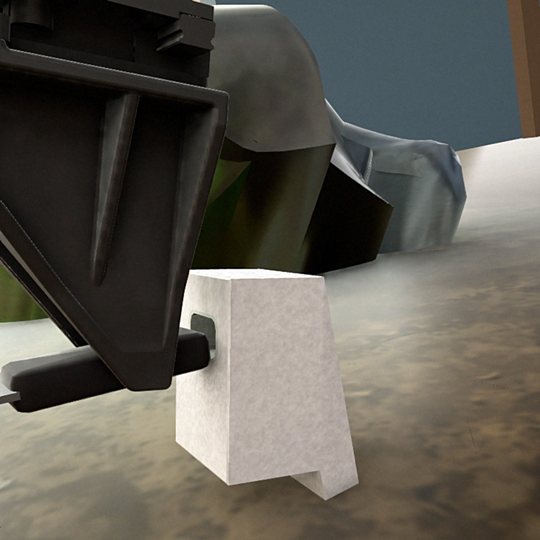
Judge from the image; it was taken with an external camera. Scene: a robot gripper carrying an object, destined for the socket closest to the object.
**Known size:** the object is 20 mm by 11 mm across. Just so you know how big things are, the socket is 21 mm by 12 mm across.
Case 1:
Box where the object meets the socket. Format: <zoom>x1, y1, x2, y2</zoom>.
<zoom>0, 200, 320, 520</zoom>
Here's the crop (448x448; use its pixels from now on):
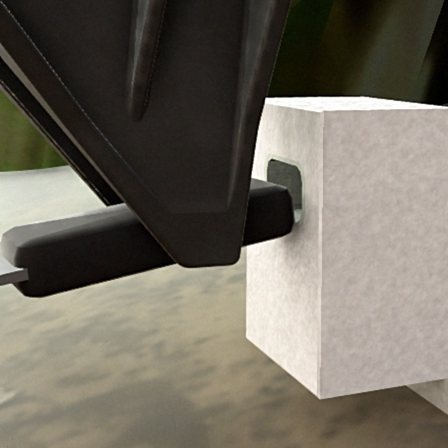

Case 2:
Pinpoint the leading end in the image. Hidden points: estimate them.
[278, 203]

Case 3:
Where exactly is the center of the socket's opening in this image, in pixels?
[283, 189]

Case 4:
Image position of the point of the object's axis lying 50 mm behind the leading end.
[41, 258]

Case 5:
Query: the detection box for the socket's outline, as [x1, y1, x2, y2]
[266, 158, 302, 222]

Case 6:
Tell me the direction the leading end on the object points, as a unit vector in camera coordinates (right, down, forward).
[0.84, -0.15, 0.53]

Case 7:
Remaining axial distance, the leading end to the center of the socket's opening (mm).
1.8 mm

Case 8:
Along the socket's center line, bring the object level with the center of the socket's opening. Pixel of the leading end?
[286, 202]

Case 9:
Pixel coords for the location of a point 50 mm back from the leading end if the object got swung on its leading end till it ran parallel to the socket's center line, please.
[33, 219]

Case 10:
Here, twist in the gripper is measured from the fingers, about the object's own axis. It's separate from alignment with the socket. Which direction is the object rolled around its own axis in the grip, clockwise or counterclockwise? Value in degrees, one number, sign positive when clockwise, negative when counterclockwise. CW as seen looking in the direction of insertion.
-1

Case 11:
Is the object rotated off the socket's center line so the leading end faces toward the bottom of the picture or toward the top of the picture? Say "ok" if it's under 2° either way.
Up

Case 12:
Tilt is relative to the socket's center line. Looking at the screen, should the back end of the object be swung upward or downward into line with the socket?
upward

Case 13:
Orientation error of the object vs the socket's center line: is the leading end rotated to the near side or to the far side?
Far side

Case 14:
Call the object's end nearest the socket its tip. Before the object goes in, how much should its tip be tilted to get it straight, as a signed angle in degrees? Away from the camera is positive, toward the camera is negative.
-4°

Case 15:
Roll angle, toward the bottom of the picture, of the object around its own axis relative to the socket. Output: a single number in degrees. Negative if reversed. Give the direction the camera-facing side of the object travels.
1

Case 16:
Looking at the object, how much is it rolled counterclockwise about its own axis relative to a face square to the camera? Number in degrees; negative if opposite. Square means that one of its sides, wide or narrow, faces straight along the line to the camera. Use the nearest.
-14

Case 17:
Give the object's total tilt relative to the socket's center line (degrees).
9°
